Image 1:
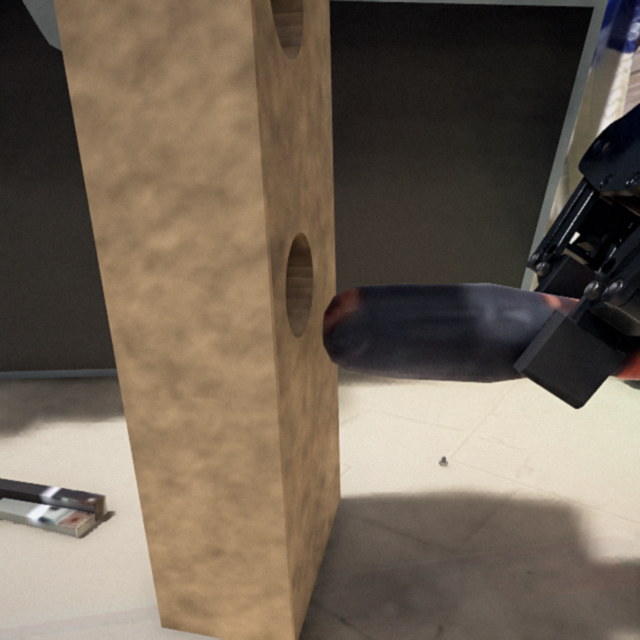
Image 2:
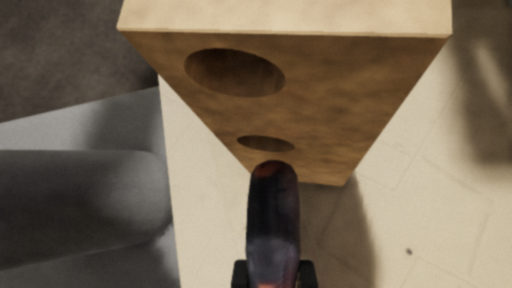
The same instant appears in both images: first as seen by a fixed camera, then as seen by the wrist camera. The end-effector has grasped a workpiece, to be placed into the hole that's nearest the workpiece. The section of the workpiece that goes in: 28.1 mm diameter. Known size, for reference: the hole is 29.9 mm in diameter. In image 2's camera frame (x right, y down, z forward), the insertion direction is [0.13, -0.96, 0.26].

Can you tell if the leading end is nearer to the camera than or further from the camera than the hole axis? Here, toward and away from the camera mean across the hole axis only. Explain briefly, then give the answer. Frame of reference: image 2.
Image 2: leading end at [273, 161], hole at [265, 144]
Image 1: leading end at [322, 329], hole at [300, 285]
Let g be the gap along the axis, d the offset away from image 2's camera, and s the offset to the right in image 2
s ≈ 5.2 mm
In image 2 it looks 8.5 mm out along the axis: 0.97 g + 0.26 d = 8.5
In image 1 it looks 12.7 mm across the axis (down is positive): 0.99 d - 0.14 s = 12.7
Solving: g = 5.1 mm, d = 13.6 mm
Answer: Further
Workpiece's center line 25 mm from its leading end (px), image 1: [408, 331]
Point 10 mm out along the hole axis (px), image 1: [335, 286]
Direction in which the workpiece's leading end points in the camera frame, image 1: [-0.99, -0.02, 0.10]
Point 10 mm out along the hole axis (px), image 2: [263, 163]
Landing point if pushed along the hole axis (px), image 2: [274, 151]
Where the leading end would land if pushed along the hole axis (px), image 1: [305, 328]
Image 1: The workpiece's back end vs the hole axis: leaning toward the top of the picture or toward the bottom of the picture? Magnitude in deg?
Up, 1 deg
